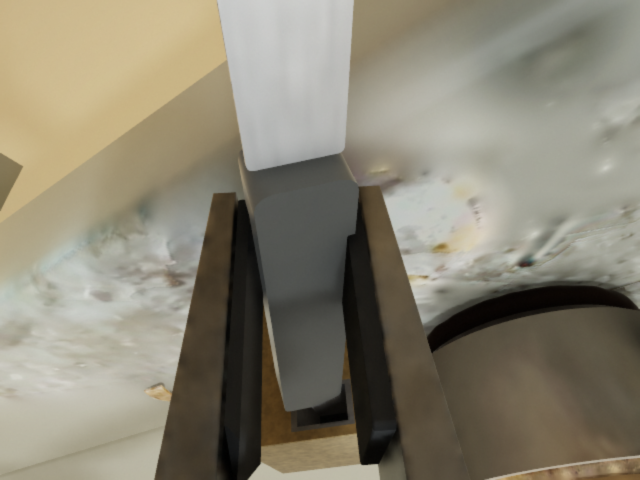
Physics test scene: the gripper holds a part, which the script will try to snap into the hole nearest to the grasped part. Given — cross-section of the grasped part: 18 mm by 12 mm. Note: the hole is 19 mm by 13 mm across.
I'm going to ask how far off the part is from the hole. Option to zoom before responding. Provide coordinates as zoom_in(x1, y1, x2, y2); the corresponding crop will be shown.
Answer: zoom_in(120, 230, 370, 480)
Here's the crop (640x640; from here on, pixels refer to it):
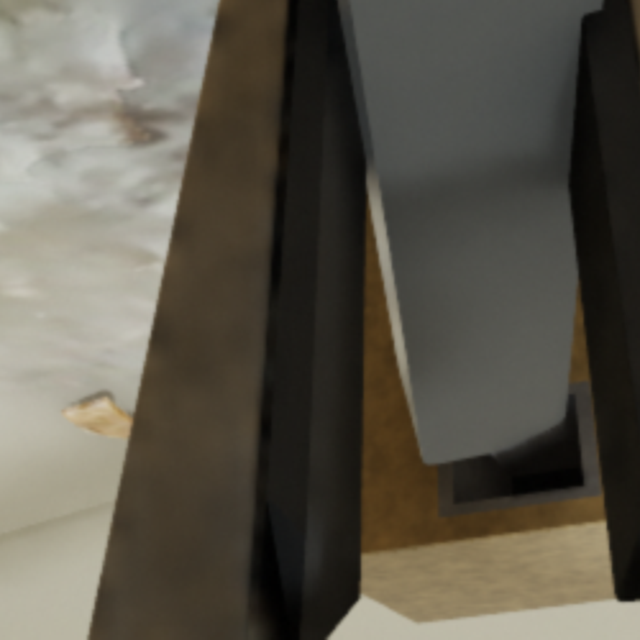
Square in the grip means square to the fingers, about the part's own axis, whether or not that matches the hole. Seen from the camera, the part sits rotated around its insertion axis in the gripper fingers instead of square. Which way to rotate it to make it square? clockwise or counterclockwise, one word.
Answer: clockwise
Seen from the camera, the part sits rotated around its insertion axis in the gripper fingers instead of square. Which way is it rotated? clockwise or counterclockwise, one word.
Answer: counterclockwise
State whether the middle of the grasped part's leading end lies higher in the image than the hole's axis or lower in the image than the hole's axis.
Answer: lower
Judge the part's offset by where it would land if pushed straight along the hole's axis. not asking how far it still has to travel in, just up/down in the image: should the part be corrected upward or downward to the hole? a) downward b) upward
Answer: b
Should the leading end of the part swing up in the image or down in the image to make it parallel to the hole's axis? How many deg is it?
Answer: up, 1.0 degrees
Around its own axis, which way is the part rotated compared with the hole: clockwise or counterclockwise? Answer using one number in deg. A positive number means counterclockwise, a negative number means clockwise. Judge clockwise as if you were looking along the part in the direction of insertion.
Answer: +13.9
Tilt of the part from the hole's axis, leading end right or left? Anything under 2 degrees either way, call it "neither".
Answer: left
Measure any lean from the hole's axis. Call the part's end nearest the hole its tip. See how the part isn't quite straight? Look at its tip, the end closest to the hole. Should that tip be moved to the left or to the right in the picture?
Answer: Right
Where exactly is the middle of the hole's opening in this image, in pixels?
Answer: (515, 447)
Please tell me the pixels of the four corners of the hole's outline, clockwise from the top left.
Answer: (451, 412), (575, 393), (584, 485), (453, 504)
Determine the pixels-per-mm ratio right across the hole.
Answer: 6.7
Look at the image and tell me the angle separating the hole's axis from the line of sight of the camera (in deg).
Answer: 21.8 degrees
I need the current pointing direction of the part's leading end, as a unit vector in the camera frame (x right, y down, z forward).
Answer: [0.00, 0.62, 0.79]
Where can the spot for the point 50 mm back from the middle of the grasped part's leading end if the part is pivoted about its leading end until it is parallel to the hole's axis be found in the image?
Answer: (332, 233)
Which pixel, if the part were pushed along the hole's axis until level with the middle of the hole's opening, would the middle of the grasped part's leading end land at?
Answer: (526, 457)
